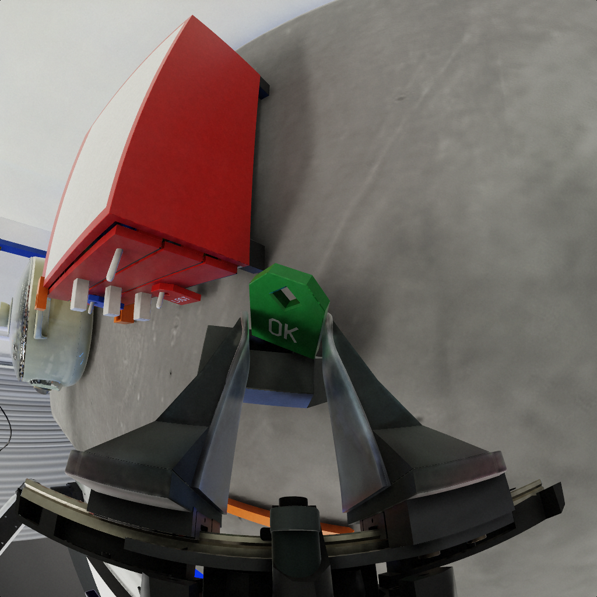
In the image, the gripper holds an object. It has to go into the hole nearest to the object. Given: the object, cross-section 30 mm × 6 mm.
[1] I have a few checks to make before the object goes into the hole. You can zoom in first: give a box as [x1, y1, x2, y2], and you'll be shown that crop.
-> [190, 190, 400, 400]
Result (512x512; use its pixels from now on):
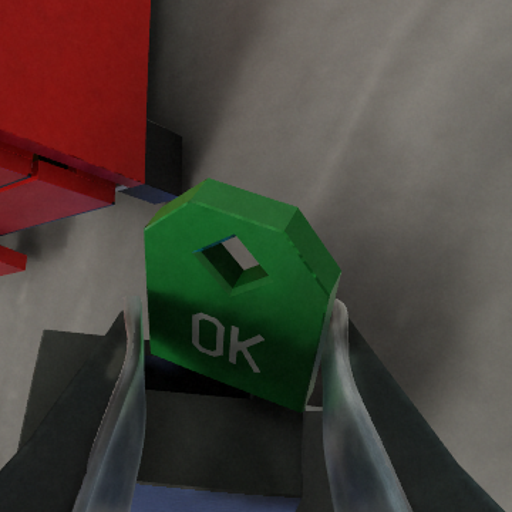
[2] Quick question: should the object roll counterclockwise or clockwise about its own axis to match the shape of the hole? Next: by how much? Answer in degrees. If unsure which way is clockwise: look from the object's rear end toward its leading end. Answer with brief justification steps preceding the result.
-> Across its leading end, its midline runs from [157, 342] to [308, 401]
Matched to the hole, that would run from [148, 364] to [313, 378]
So it's rolled about 20° clockwise
Answer: Counterclockwise, 20°
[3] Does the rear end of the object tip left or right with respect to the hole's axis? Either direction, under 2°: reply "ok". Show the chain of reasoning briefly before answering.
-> Leading end at [230, 371]
30 mm back along its center line: [240, 254]
If it were straight, that would be at [238, 285]
The difference has a component of 2.8 px right
At about 6.8 px/mm, that's 2.8 / 6.8 = 0.4 mm
Its rear end leans asin(0.4 / 30) = 1° that way, so its leading end points left
Answer: ok
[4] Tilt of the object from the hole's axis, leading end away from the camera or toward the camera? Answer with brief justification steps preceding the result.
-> Leading end at [230, 371]
30 mm back along its center line: [240, 254]
If it were straight, that would be at [238, 285]
The difference has a component of 33.1 px away from the camera
At about 5.72 px/mm, that's 33.1 / 5.72 = 5.8 mm
Its rear end leans asin(5.8 / 30) = 11° that way, so its leading end points toward the camera
Answer: Toward
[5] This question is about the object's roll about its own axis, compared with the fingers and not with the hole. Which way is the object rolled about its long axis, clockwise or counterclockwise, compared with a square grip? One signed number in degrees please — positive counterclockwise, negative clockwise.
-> -24
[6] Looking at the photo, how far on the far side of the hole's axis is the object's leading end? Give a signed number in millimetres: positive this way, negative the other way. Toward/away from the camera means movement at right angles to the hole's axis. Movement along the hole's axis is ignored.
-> -1.8
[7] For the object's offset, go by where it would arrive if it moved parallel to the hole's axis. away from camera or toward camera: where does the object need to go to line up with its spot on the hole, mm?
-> away from camera, 1.8 mm
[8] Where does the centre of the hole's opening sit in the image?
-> [172, 374]
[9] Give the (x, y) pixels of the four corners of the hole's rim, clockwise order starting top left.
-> [95, 350], [256, 365], [253, 399], [89, 383]
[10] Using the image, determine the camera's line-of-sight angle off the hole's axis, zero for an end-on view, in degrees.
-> 24°
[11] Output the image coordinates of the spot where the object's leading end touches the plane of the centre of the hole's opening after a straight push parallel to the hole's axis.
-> [229, 383]
